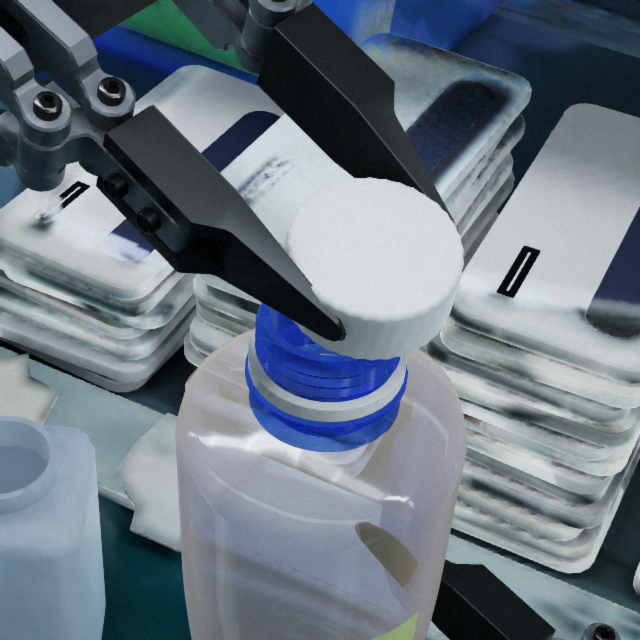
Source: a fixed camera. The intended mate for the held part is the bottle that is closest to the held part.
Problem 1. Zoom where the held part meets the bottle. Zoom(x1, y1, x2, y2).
zoom(140, 90, 500, 450)
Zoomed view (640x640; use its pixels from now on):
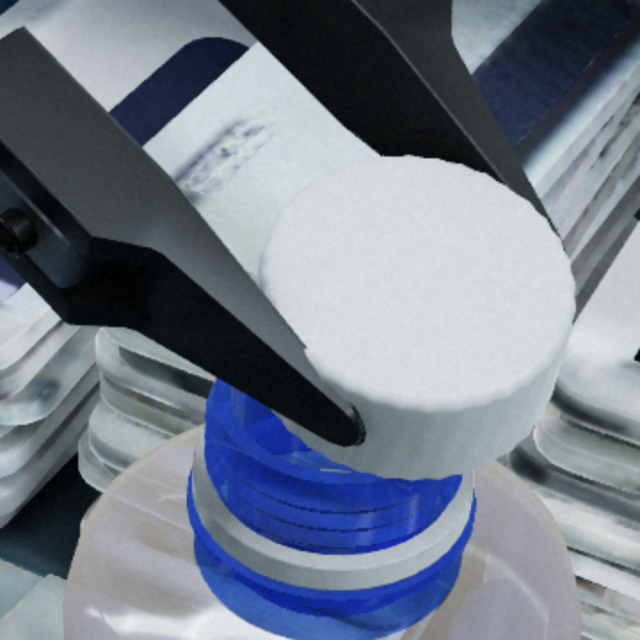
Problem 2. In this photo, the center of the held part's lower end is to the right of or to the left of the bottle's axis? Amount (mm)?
right, 7.0 mm
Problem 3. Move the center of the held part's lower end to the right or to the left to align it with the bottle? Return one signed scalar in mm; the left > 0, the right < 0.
7.0
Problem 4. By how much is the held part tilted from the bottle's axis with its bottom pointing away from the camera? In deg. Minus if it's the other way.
13
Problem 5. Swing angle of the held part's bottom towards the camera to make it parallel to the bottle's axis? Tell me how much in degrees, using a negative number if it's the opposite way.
13
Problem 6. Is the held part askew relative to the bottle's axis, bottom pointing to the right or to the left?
left
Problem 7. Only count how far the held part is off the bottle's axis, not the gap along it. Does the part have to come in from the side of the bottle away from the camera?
Yes
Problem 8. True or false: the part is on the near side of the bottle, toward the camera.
False
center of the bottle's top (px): [339, 394]
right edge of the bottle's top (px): [465, 406]
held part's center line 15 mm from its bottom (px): [419, 275]
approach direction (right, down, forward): [-0.06, 0.73, 0.68]
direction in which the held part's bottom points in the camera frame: [-0.11, 0.56, 0.82]
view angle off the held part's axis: 37°
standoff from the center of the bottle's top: 5.9 mm
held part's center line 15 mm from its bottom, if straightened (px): [412, 253]
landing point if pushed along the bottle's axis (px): [398, 387]
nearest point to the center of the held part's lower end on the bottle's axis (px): [342, 358]
